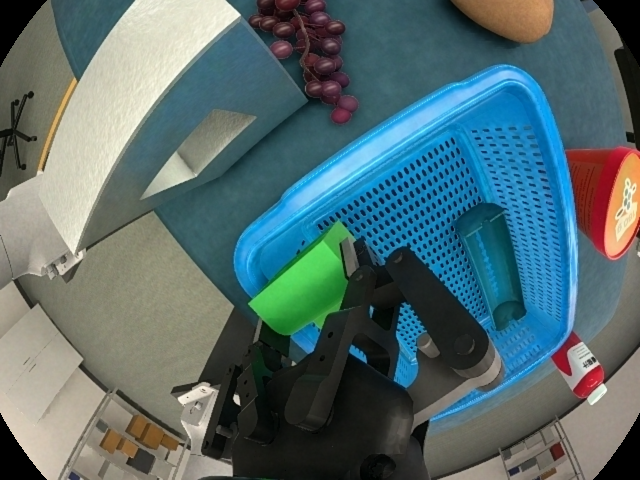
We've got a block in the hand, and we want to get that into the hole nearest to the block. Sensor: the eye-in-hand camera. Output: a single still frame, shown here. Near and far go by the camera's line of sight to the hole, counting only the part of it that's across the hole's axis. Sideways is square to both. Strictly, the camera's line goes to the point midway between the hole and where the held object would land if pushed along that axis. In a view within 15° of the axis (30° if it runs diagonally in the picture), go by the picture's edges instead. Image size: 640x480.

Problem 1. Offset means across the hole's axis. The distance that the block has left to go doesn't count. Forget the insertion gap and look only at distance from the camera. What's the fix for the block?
Move it toward the camera.
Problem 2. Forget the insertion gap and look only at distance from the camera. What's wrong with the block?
Too far from the camera.
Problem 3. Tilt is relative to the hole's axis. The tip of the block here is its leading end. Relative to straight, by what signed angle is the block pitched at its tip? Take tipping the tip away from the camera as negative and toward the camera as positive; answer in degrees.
-14°
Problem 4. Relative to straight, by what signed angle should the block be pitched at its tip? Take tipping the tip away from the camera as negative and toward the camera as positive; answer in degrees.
+14°
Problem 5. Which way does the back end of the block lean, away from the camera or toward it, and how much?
Toward the camera, 14 degrees.
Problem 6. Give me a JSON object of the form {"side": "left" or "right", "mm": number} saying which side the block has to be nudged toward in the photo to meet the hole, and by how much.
{"side": "left", "mm": 3.0}
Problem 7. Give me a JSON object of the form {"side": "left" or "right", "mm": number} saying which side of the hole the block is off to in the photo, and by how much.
{"side": "right", "mm": 3.0}
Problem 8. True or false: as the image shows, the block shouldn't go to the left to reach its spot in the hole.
False
